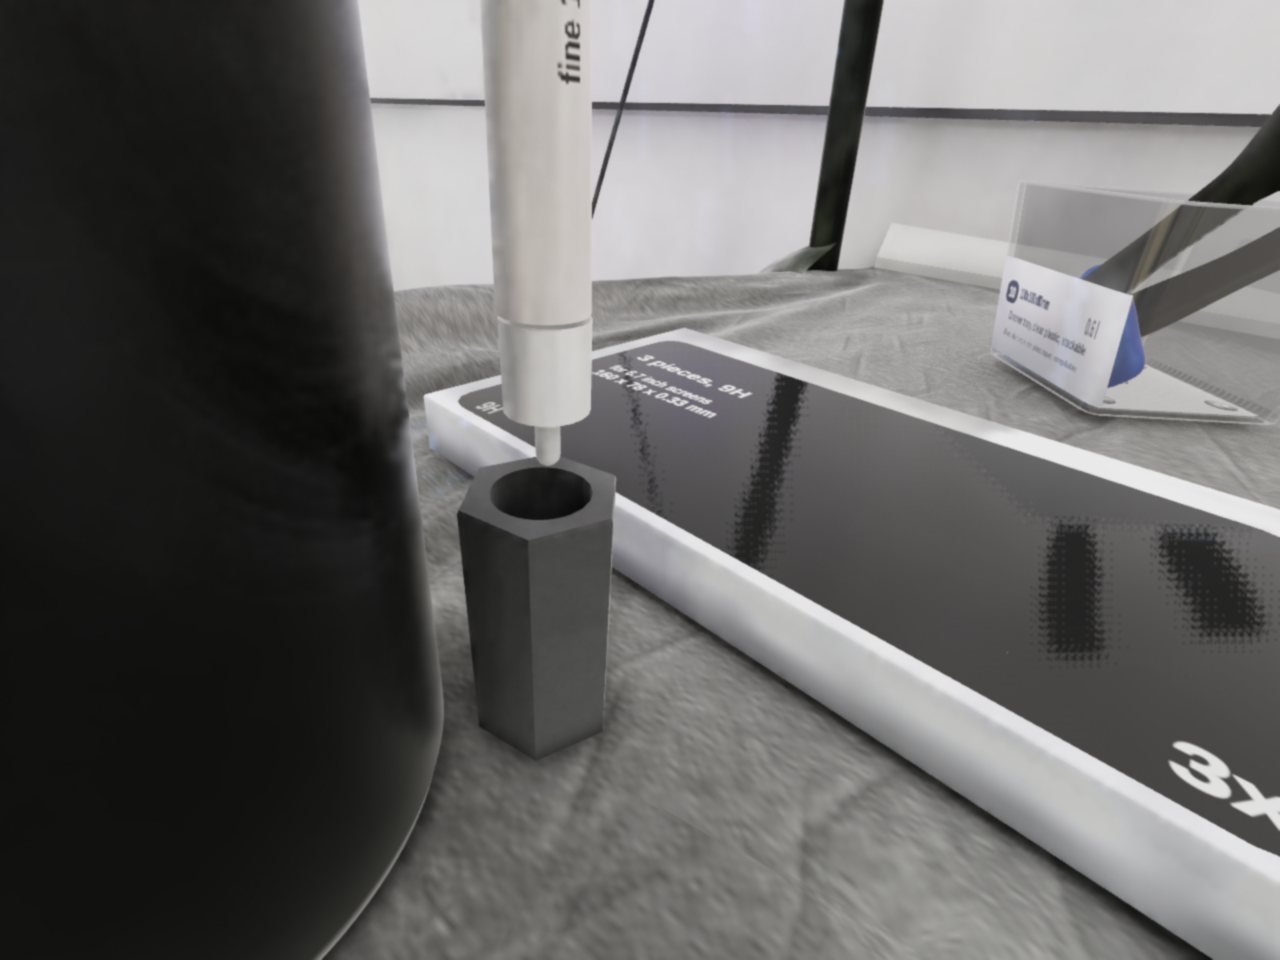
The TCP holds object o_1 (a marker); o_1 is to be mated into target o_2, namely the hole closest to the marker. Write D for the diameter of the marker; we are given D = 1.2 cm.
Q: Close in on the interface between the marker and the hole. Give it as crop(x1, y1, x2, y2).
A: crop(330, 150, 830, 650)
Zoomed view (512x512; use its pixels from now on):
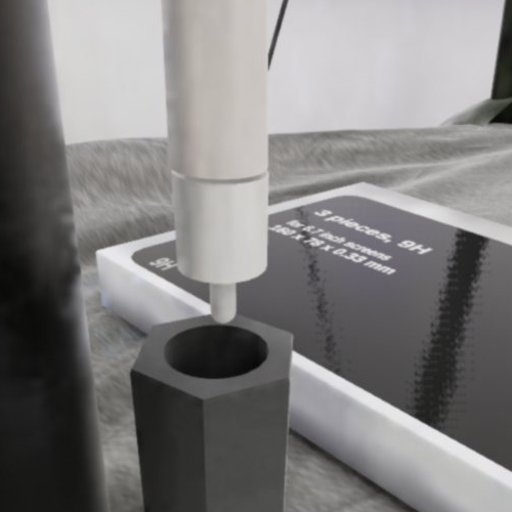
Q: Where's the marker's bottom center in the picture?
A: (223, 321)
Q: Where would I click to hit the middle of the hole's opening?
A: (216, 349)
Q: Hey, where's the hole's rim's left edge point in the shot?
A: (163, 350)
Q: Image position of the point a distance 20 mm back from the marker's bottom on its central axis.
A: (220, 181)
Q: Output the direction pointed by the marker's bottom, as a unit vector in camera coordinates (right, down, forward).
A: [-0.06, 0.86, 0.51]
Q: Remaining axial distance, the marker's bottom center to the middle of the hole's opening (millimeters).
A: 3.0 mm
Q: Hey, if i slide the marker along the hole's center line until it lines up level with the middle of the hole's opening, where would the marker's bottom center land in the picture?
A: (223, 340)
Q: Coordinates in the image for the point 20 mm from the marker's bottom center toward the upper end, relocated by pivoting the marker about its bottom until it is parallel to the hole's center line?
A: (221, 180)
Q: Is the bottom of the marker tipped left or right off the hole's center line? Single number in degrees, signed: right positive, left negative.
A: 0
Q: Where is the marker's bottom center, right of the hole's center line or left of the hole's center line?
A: Right
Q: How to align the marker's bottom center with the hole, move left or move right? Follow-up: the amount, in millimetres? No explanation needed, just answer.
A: 1.0 mm left
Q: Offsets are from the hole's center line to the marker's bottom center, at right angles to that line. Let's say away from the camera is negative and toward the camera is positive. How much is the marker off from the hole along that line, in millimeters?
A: -2.6 mm
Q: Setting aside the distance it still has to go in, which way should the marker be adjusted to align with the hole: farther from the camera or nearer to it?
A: Nearer
